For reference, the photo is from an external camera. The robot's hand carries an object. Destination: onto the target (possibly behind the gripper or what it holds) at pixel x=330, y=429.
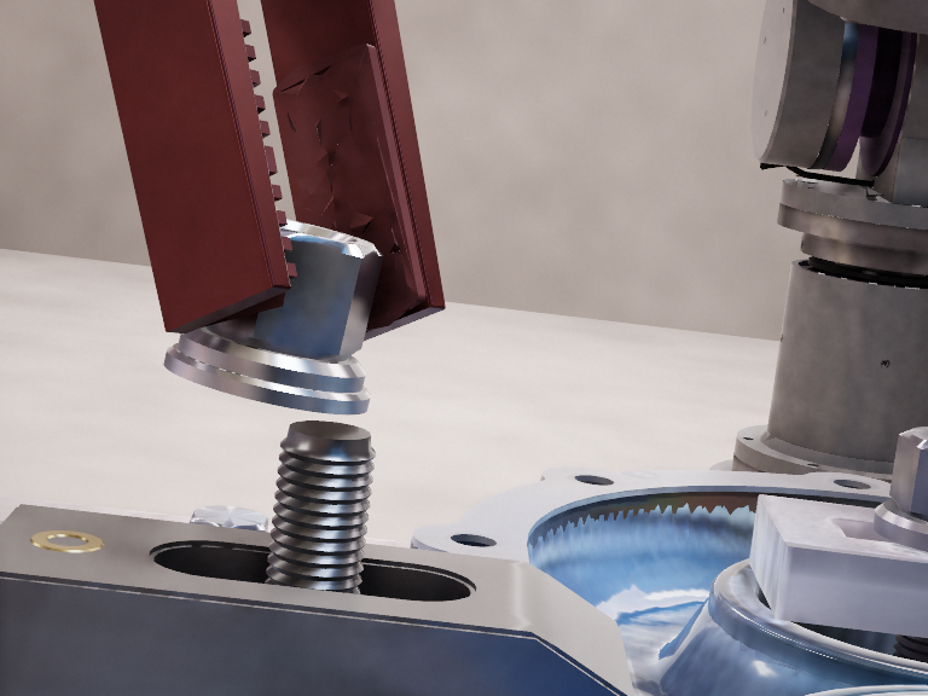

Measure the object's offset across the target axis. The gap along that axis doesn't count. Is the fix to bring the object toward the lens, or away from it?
Toward the lens, 5 mm.
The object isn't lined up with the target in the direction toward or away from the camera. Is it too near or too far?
Too far
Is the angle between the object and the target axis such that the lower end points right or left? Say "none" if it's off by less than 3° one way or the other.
Left
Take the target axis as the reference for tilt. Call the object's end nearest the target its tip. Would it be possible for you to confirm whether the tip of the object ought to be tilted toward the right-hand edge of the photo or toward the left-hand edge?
It ought to be tilted toward the right-hand edge.
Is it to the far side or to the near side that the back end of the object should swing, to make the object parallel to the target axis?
Near side
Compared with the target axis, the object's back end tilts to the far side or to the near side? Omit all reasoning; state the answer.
Far side
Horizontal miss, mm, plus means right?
-10 mm
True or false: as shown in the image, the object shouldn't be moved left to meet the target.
True
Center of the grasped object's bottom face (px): (266, 386)
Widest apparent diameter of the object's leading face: 209 px
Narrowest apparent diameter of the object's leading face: 31 px
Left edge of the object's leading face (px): (163, 362)
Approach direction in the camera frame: [-0.12, 0.98, 0.17]
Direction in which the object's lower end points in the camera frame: [-0.24, 0.97, 0.11]
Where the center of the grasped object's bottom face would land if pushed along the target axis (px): (262, 416)
